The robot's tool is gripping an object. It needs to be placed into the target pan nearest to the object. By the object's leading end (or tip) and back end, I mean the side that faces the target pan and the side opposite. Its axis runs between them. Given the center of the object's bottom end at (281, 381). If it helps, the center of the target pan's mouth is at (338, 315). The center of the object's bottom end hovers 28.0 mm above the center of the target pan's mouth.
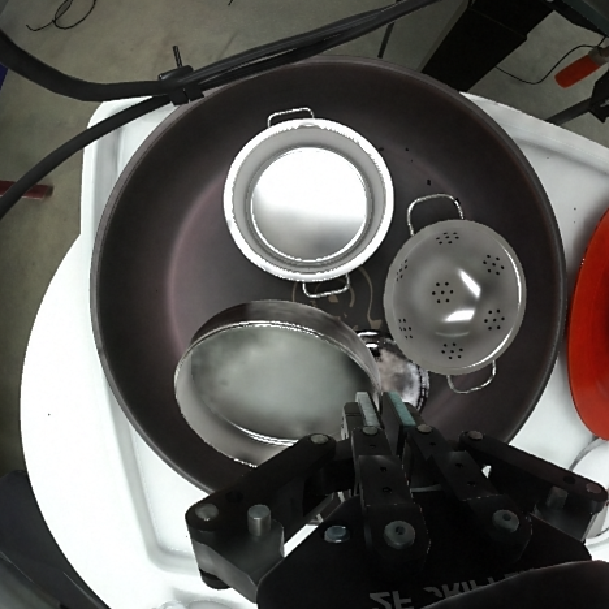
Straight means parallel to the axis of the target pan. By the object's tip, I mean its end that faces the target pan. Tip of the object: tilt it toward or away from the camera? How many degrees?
Away, 20.3°

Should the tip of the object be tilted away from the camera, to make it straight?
Yes

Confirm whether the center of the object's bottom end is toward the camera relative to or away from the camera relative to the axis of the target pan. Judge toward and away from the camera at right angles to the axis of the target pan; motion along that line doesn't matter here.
away

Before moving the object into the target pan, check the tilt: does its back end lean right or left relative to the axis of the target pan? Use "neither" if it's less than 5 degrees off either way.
neither

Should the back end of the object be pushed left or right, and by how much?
Right, 3.9°

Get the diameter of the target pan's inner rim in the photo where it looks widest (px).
465 px

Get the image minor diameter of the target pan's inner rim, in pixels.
455 px

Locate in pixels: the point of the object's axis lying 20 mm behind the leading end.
(275, 410)

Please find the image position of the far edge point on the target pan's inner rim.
(328, 520)

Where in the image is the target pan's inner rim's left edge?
(97, 317)

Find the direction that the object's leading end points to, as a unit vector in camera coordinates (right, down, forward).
[0.07, -0.62, 0.78]

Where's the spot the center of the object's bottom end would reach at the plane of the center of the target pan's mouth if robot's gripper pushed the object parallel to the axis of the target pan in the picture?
(285, 363)

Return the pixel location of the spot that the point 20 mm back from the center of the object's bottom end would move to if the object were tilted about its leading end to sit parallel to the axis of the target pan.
(277, 398)
